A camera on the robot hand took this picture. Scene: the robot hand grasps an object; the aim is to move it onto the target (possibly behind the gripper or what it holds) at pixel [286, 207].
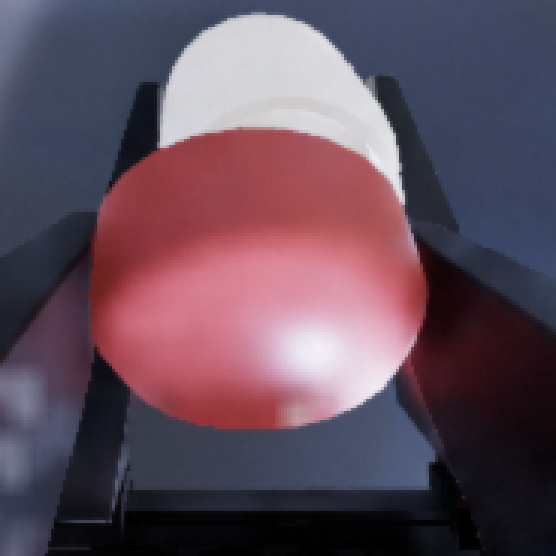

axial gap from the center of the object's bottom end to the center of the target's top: 10 mm
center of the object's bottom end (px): (247, 243)
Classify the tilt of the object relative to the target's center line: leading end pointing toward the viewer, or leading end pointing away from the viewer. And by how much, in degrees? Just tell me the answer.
toward, 25 degrees
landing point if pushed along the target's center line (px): (244, 215)
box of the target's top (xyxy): [172, 97, 402, 312]
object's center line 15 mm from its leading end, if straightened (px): (254, 297)
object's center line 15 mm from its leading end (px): (257, 340)
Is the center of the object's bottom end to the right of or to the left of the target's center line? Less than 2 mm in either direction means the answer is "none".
left
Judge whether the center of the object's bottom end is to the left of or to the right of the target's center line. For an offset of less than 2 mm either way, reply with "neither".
left
